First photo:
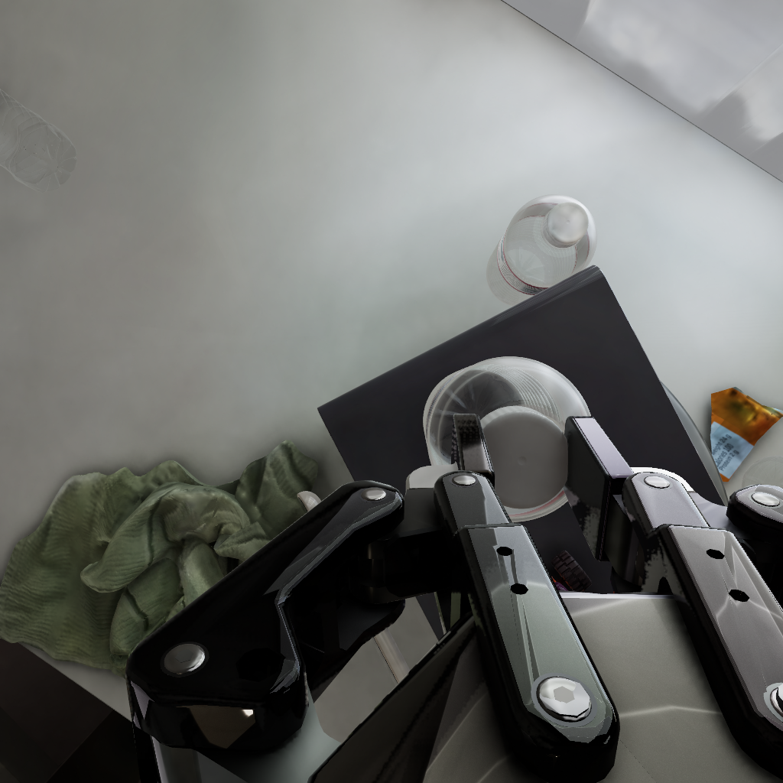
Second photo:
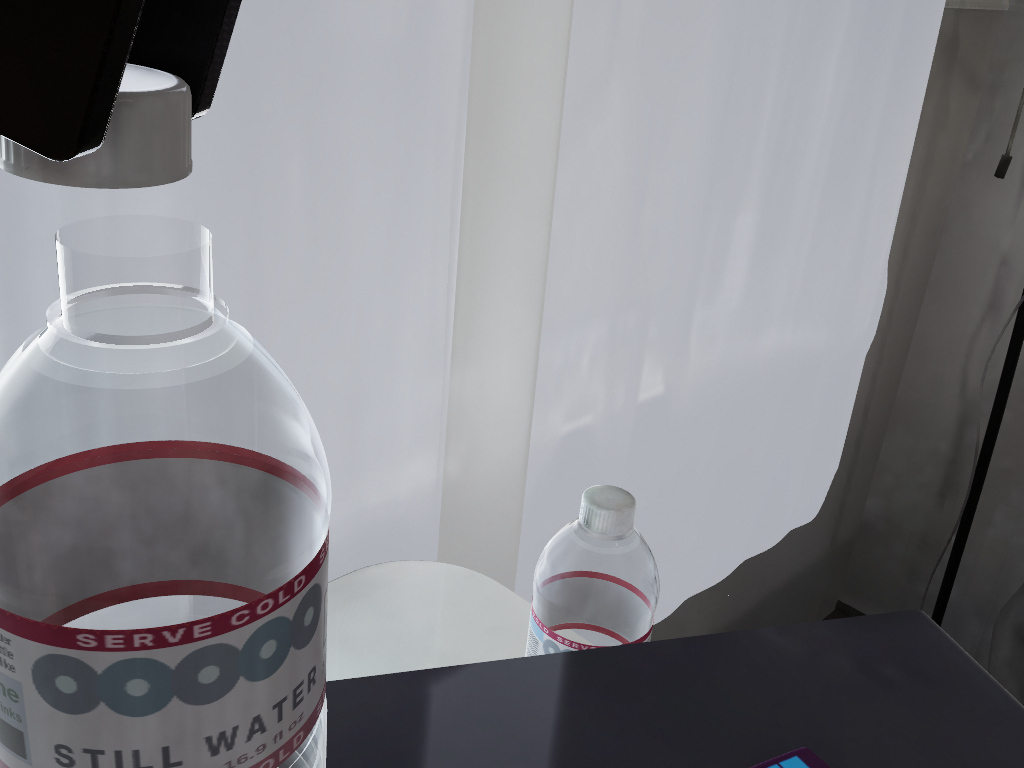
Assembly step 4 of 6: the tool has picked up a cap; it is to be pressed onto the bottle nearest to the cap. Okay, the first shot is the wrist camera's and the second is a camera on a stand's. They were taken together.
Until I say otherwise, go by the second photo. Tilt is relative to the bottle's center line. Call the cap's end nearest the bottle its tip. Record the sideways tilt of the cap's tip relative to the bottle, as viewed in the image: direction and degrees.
Left, 2°
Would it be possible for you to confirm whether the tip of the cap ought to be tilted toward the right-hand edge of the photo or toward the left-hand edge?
It ought to be tilted toward the right-hand edge.
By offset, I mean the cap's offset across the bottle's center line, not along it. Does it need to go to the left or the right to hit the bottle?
right
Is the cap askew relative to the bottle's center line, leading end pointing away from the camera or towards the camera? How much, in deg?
1° away
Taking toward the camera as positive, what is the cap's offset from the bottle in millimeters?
6.3 mm
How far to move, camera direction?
6.3 mm away from the camera.
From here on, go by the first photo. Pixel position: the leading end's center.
[514, 453]
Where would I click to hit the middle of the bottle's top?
[526, 447]
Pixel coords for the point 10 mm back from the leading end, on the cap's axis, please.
[520, 459]
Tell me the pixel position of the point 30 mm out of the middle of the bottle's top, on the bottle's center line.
[545, 459]
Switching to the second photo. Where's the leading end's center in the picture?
[96, 162]
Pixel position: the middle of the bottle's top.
[139, 308]
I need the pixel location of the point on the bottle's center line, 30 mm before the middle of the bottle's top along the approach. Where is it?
[130, 126]
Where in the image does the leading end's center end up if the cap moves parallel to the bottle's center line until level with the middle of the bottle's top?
[106, 323]
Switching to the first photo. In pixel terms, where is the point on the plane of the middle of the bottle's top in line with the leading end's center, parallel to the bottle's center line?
[501, 443]
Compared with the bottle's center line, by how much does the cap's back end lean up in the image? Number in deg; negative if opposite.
-2
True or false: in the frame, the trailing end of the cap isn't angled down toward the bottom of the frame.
False
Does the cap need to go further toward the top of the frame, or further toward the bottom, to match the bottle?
Further toward the bottom
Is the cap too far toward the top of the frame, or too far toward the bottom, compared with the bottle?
Too far toward the top
